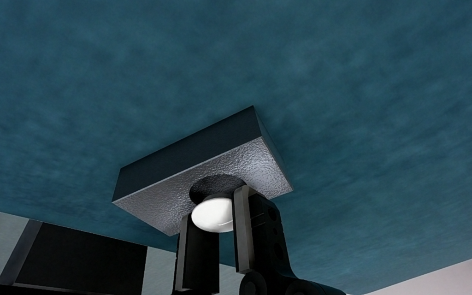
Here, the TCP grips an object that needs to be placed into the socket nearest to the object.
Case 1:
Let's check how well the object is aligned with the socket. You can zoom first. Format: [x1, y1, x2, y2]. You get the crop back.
[150, 140, 260, 250]
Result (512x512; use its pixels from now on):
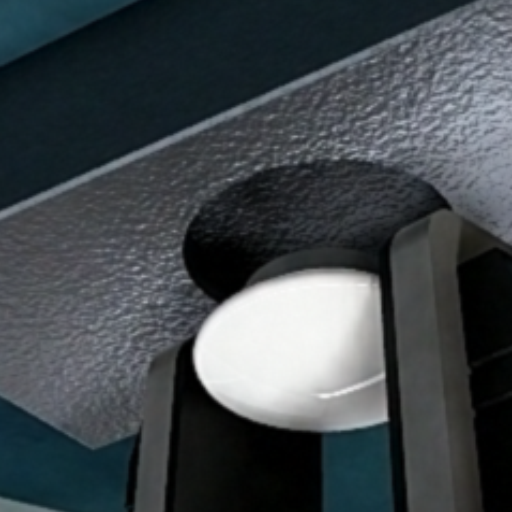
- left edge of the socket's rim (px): [183, 261]
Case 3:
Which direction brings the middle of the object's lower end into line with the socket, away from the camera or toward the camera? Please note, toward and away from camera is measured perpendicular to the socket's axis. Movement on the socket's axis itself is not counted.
away
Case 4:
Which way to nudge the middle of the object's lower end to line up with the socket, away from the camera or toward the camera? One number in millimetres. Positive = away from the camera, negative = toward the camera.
2.6
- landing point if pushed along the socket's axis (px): [321, 234]
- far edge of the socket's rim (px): [328, 321]
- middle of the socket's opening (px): [322, 247]
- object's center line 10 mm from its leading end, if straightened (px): [333, 382]
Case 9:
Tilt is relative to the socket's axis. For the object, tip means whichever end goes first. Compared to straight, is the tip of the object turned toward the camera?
No
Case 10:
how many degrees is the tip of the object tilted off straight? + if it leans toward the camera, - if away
-3°
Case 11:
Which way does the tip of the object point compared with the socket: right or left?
Right
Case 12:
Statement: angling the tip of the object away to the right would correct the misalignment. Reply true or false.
false
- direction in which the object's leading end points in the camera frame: [-0.06, -0.66, 0.75]
